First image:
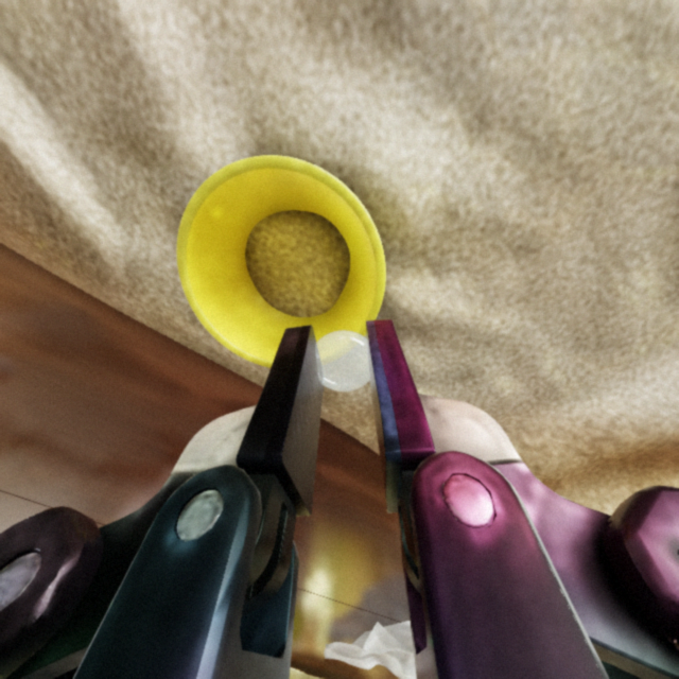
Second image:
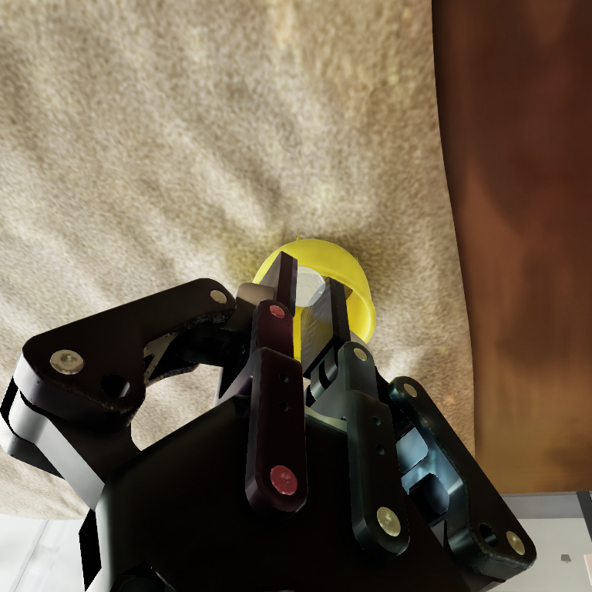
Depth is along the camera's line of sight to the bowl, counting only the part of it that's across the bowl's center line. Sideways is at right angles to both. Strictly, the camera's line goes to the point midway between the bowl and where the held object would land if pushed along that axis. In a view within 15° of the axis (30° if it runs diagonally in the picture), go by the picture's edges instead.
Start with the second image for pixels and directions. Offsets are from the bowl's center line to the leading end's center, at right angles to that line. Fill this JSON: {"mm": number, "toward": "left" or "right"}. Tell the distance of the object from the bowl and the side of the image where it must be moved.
{"mm": 5, "toward": "right"}
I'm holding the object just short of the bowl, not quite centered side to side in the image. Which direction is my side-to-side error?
Leftward.
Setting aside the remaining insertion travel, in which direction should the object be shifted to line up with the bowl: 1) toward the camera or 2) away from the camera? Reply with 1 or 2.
2
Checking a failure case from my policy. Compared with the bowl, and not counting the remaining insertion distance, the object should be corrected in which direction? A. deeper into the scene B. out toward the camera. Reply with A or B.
A
